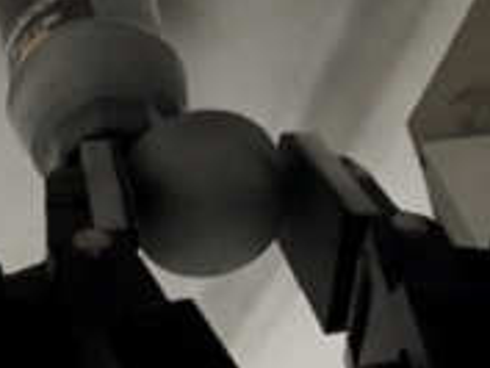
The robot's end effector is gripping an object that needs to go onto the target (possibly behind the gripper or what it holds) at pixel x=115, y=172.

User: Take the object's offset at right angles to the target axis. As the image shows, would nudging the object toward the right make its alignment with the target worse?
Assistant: Yes
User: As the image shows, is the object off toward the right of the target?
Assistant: Yes
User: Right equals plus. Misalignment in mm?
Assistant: 15 mm
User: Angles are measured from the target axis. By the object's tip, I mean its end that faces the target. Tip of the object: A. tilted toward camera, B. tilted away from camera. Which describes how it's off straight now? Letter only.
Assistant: B
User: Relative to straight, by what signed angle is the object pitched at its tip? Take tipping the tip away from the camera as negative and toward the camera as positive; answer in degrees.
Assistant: -13°
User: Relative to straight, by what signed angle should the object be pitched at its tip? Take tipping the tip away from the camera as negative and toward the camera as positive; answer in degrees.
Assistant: +13°
